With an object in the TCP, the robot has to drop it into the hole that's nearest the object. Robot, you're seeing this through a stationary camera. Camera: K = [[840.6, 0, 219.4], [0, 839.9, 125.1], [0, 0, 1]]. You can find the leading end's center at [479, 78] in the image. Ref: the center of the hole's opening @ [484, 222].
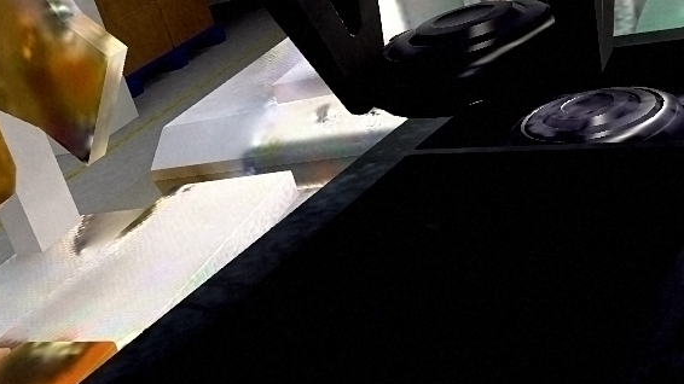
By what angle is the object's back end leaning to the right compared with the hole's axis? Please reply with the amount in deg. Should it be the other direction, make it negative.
0
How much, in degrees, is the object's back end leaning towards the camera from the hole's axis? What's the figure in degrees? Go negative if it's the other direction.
0
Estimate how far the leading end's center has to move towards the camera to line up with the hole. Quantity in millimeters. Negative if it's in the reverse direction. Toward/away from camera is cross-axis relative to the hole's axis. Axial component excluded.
16.5
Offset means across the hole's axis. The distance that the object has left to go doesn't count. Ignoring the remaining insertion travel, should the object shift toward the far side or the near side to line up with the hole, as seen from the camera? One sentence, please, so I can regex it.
It should shift toward the near side.
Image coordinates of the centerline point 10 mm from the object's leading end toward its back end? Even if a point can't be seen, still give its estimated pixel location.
[466, 29]
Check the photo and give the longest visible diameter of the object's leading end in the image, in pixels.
219 px
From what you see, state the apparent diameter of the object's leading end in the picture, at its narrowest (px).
62 px
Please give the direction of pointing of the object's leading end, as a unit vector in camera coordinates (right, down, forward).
[0.33, 0.91, 0.26]
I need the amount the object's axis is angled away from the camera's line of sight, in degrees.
73 degrees
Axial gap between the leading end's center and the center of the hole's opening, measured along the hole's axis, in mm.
21.5 mm
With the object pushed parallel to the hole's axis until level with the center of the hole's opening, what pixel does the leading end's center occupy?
[507, 179]
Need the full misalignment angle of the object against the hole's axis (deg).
0 degrees
